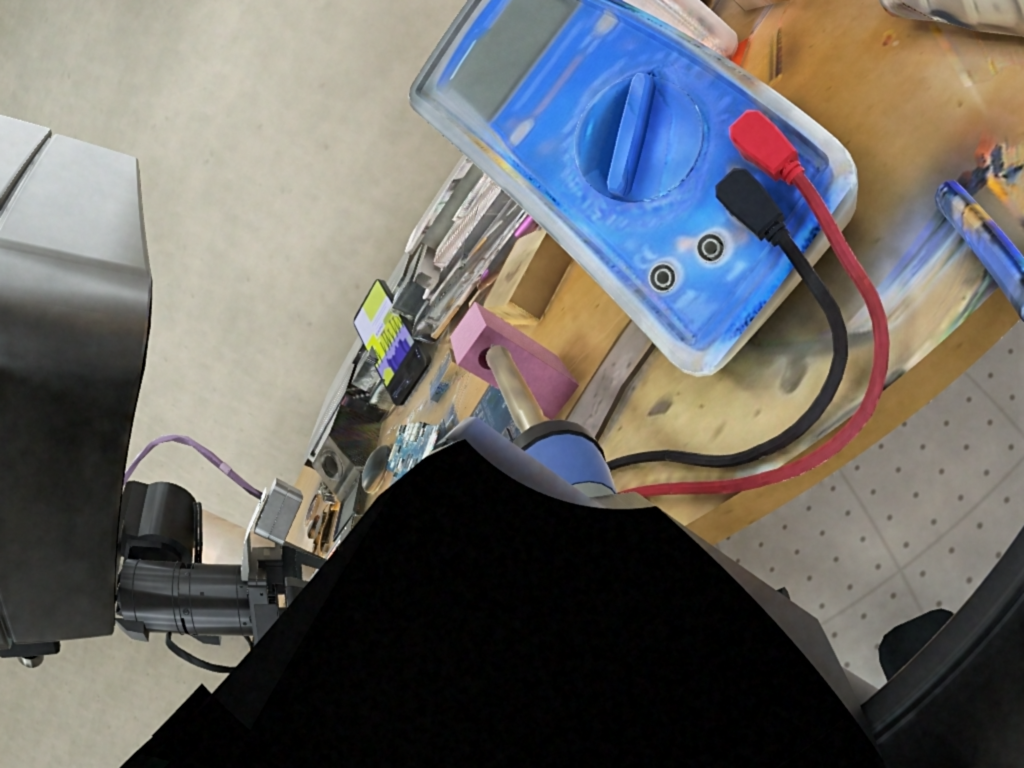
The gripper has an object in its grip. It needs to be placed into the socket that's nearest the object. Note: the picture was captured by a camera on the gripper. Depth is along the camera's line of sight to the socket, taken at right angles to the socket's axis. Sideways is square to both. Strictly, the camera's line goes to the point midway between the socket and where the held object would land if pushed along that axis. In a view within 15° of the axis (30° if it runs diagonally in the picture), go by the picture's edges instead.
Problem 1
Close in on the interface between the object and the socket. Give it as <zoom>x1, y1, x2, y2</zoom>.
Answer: <zoom>440, 290, 540, 390</zoom>
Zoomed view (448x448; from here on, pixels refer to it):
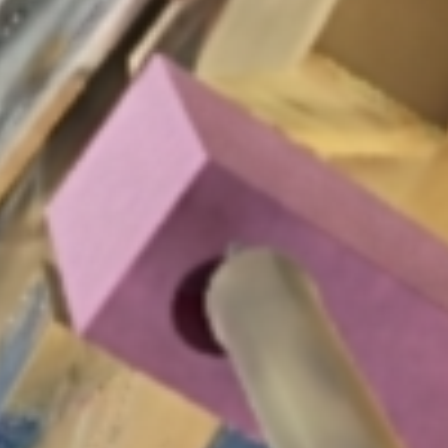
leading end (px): [232, 244]
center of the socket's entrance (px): [224, 307]
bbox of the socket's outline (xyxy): [171, 257, 277, 356]
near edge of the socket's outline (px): [204, 261]
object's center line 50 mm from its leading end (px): [330, 438]
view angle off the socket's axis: 24°
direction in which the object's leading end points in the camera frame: [-0.19, -0.38, 0.90]
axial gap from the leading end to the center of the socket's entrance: 3 mm
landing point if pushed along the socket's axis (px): [228, 235]
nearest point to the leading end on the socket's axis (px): [228, 316]

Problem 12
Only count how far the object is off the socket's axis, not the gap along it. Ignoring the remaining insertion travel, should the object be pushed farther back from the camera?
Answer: Yes.

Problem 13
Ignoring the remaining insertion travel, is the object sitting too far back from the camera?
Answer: No.

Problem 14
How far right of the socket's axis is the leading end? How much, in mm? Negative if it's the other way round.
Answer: 3

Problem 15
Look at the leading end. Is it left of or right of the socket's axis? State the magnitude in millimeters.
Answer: right, 3 mm

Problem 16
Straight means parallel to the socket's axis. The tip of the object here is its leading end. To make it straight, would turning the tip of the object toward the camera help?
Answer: Yes

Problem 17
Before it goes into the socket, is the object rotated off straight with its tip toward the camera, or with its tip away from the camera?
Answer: It's rotated with its tip away from the camera.
